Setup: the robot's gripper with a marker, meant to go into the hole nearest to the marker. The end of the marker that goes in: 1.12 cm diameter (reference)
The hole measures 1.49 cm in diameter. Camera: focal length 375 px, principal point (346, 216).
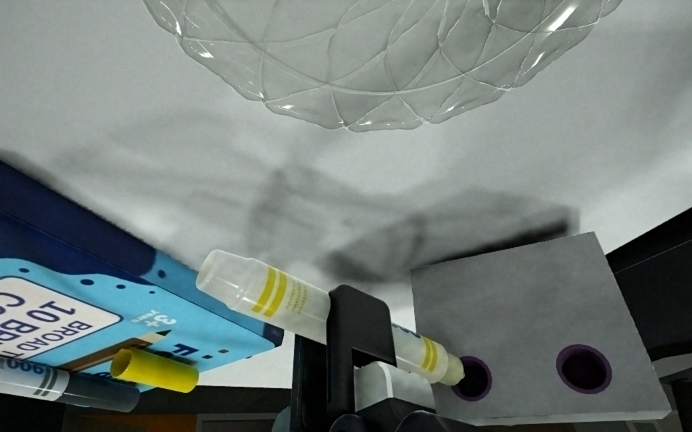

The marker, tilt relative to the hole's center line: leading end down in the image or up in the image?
Down

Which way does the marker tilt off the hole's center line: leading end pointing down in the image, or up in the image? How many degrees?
Down, 5°

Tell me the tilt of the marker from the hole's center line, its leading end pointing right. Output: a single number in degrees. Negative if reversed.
+22

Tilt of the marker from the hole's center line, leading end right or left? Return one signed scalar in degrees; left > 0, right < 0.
-22

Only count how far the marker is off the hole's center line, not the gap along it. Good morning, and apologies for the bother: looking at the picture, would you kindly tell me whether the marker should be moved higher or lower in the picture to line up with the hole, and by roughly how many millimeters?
Higher, by 1.4 mm

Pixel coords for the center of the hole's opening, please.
(469, 378)

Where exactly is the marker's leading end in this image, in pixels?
(463, 375)

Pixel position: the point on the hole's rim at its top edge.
(466, 359)

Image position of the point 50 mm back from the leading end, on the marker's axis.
(374, 338)

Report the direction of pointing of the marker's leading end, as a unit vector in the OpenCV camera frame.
[0.75, 0.46, 0.47]

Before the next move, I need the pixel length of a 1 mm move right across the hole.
2.4

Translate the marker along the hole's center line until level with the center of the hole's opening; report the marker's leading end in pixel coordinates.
(469, 381)
